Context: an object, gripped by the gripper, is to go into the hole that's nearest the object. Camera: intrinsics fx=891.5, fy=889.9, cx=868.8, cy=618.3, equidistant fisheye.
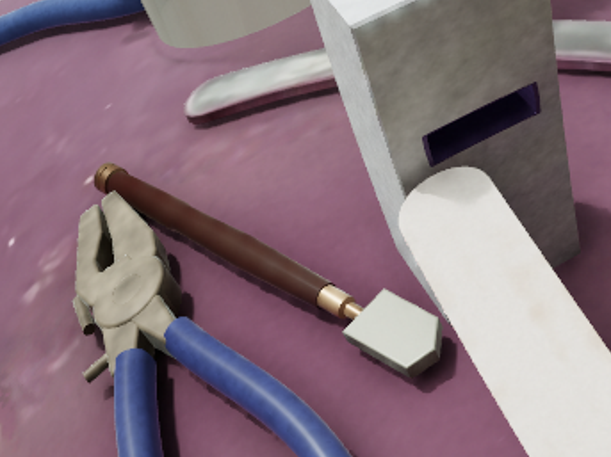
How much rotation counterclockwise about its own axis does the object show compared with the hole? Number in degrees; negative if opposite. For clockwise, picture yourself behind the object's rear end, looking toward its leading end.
7.8

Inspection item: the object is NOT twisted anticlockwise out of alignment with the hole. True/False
False

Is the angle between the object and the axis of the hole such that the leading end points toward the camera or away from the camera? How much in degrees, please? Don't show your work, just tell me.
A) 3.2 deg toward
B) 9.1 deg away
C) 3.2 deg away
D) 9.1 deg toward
C

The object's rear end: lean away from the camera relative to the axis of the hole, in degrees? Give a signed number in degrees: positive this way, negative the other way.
-3.2

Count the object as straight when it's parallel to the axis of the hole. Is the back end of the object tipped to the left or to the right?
left

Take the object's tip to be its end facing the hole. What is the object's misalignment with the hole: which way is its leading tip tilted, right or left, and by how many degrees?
Right, 3.8 degrees

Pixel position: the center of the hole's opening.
(483, 123)

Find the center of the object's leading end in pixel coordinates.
(432, 183)

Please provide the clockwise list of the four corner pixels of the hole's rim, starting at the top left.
(425, 136), (533, 84), (537, 113), (434, 164)

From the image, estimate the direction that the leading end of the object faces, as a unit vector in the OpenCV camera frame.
[-0.58, -0.79, 0.19]

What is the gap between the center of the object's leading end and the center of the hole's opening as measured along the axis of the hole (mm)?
2.5 mm

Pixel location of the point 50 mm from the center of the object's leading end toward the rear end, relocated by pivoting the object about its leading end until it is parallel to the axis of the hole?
(553, 339)

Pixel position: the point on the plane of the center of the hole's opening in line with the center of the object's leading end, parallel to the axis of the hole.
(427, 177)

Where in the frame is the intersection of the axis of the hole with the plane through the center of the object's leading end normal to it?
(488, 129)
